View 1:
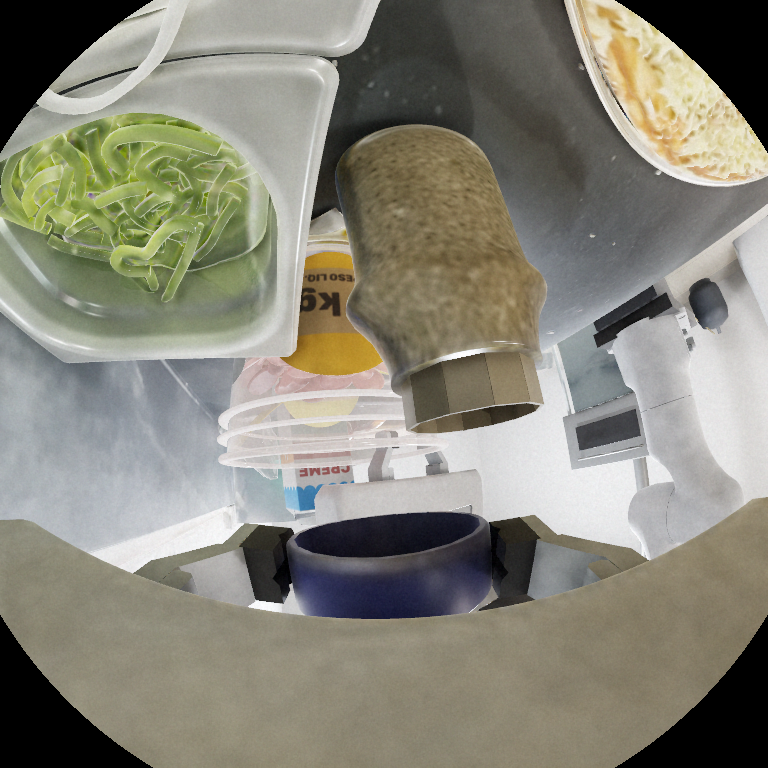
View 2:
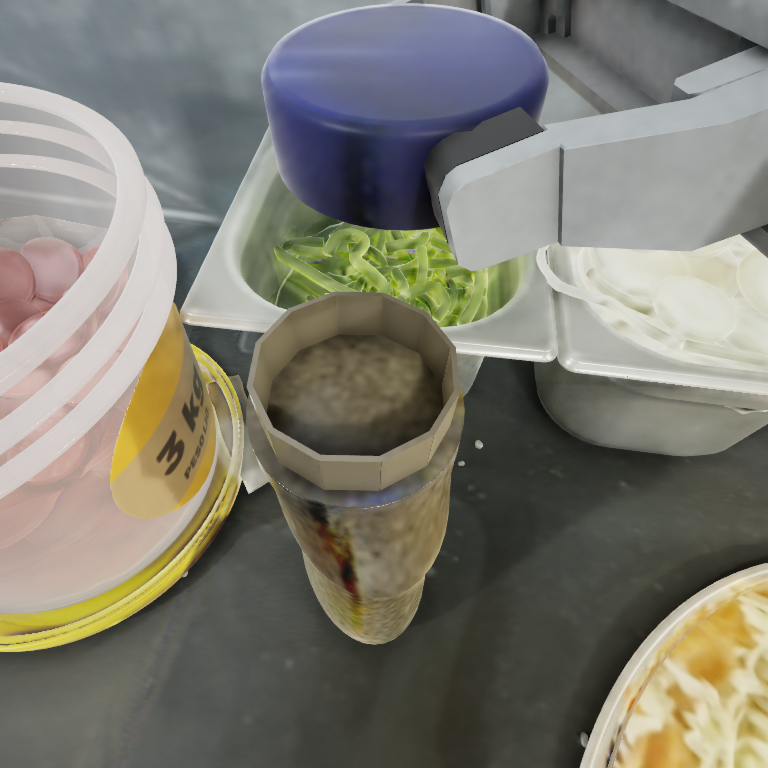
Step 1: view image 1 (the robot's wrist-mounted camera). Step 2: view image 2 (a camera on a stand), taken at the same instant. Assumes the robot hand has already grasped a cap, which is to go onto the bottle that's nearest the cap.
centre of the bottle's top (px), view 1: [476, 420]
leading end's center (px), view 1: [387, 529]
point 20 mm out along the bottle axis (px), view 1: [484, 475]
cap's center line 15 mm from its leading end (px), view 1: [392, 577]
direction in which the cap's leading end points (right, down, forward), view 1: [-0.10, -0.96, 0.25]
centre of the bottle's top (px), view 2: [354, 366]
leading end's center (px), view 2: [402, 153]
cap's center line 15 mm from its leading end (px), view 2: [403, 82]
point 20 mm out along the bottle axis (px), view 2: [352, 308]
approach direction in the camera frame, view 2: [-0.03, 0.56, 0.83]
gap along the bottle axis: 31.0 mm
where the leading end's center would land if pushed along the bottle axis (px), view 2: [395, 258]
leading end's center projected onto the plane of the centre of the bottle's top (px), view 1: [375, 424]
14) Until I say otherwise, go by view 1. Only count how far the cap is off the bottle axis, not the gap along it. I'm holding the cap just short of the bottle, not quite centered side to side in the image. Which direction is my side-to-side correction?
Rightward.
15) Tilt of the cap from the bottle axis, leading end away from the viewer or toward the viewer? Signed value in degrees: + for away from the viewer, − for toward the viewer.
-2
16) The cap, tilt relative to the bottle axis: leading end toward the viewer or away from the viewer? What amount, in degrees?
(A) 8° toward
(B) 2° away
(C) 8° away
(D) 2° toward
D
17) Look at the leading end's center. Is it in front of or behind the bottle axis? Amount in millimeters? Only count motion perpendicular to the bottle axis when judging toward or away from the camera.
23.0 mm in front
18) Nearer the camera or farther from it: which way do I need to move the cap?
Farther from it.
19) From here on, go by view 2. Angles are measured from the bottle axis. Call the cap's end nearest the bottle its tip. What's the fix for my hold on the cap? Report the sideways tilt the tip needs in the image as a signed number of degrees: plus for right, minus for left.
-3°
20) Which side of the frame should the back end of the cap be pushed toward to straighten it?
Right
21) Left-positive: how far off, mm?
-10.0 mm
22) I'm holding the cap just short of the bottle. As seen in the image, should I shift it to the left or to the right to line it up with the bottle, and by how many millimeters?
To the left, 10.0 mm
